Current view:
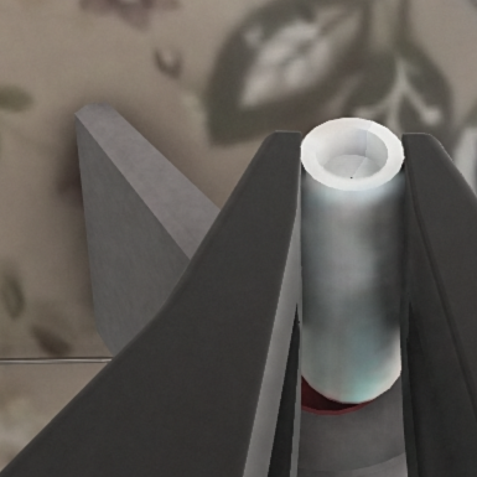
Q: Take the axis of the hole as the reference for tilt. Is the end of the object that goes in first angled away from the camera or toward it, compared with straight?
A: away
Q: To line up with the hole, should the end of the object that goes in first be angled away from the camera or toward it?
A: toward
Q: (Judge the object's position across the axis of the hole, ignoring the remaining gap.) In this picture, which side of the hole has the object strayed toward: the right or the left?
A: It has strayed toward the right.
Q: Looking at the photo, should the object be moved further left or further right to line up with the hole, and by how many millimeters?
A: Further left, 2.2 mm
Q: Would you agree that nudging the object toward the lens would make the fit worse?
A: Yes
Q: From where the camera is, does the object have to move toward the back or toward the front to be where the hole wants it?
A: back
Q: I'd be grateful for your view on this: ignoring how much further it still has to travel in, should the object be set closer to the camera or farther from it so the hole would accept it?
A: farther
